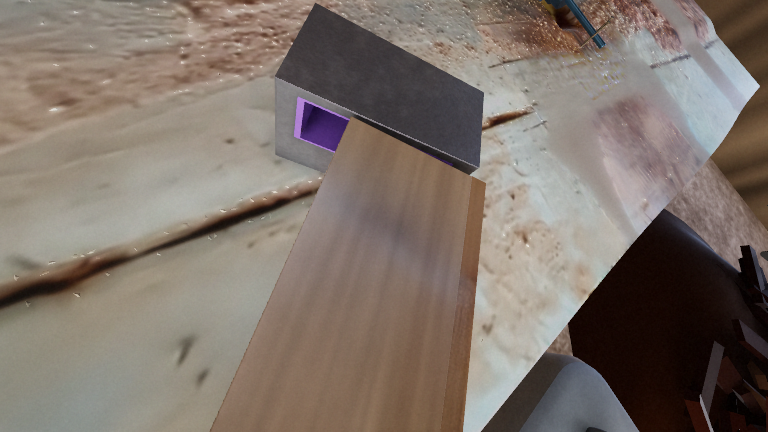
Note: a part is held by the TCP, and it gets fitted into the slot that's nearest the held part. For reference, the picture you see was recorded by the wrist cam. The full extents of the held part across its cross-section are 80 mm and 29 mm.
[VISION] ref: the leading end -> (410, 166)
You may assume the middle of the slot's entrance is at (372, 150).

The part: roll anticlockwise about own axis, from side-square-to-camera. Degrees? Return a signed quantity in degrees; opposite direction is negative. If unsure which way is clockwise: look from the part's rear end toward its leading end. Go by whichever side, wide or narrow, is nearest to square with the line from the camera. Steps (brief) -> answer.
Across its leading end, its midline runs from (344, 134) to (469, 194)
Square to the camera, that would run from (342, 148) to (480, 183)
So it's rolled about 17° clockwise
=> -17

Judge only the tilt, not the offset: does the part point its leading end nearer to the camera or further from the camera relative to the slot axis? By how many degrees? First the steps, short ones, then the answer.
Leading end at (410, 166)
50 mm back along its center line: (389, 246)
If it were straight, that would be at (394, 249)
The difference has a component of 1.5 px nearer to the camera
At about 0.67 px/mm, that's 1.5 / 0.67 = 2.2 mm
Its rear end leans asin(2.2 / 50) = 3° that way, so its leading end points further from the camera
=> 3° further

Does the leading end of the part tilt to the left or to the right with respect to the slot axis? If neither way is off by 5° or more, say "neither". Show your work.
Leading end at (410, 166)
50 mm back along its center line: (389, 246)
If it were straight, that would be at (394, 249)
The difference has a component of 6.1 px to the left
At about 2.08 px/mm, that's 6.1 / 2.08 = 2.9 mm
Its rear end leans asin(2.9 / 50) = 3° that way, so its leading end points to the right
=> neither

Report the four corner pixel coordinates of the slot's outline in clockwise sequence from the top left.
(304, 101), (447, 163), (421, 186), (299, 137)

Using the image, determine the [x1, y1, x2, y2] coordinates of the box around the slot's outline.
[299, 101, 447, 186]

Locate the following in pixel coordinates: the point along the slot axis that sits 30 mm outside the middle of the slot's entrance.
(359, 195)

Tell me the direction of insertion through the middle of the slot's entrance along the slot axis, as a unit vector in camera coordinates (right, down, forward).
[0.20, -0.89, 0.42]

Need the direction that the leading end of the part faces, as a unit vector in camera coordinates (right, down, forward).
[0.25, -0.85, 0.46]

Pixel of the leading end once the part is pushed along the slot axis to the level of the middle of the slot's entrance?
(411, 158)
